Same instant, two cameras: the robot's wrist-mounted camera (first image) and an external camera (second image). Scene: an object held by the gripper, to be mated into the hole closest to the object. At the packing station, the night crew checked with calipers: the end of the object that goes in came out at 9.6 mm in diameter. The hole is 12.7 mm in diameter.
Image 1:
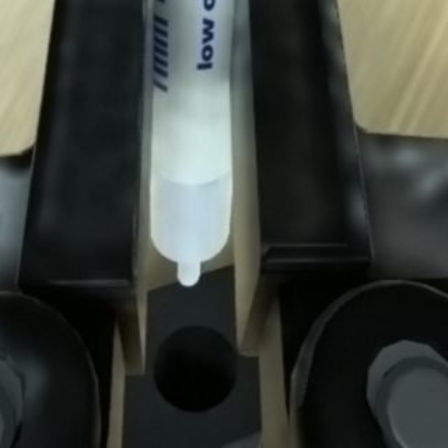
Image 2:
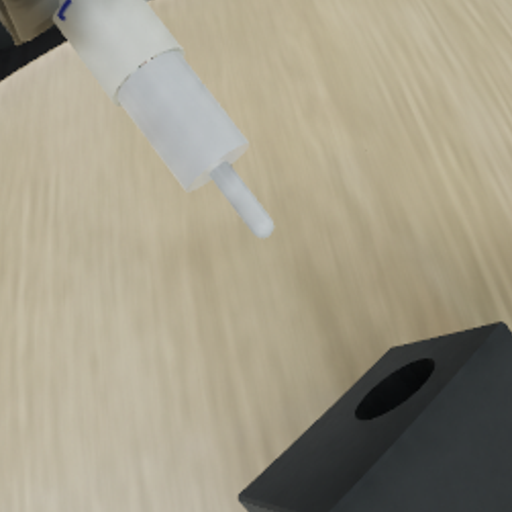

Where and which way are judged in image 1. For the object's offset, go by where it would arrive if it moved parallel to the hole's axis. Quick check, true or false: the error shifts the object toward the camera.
True

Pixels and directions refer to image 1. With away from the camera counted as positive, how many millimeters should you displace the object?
2.6 mm

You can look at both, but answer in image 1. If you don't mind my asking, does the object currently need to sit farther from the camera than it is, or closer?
farther

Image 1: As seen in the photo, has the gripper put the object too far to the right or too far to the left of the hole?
It has put it too far to the left.

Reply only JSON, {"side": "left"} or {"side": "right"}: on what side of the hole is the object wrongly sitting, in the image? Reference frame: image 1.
{"side": "left"}
